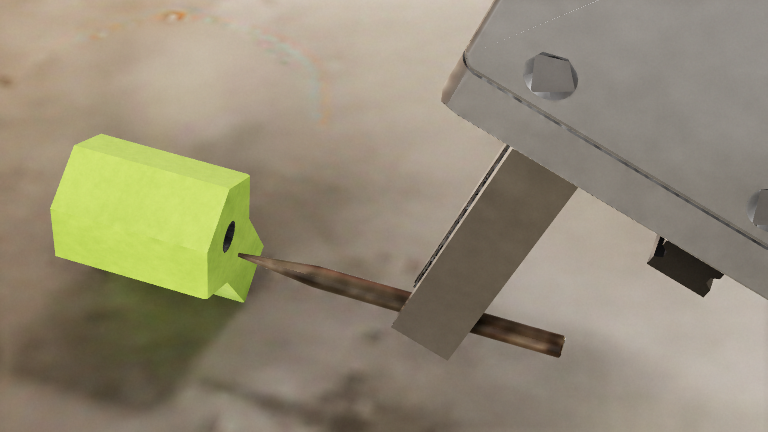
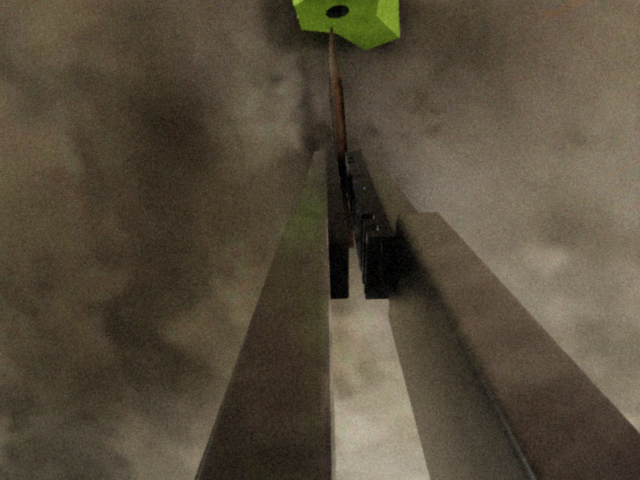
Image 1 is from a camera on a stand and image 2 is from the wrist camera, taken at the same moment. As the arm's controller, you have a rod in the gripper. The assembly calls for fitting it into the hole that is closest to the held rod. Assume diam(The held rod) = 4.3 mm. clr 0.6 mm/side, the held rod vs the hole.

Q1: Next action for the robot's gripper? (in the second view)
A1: Shift the rod 2 mm right and 2 mm to the near side. Then guide it straight in.
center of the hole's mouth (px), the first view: x=229, y=236
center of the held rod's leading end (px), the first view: x=238, y=254
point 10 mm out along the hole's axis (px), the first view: x=277, y=250
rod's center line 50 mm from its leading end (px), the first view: x=485, y=325
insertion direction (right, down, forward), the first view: [-0.95, -0.26, 0.16]
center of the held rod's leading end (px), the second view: x=331, y=27
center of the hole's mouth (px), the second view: x=337, y=11
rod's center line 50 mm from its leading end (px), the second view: x=344, y=201
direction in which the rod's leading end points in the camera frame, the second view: [-0.09, -0.98, -0.20]
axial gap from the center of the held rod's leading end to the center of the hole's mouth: 3 mm
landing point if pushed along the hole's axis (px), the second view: x=330, y=16
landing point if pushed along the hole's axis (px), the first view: x=224, y=250
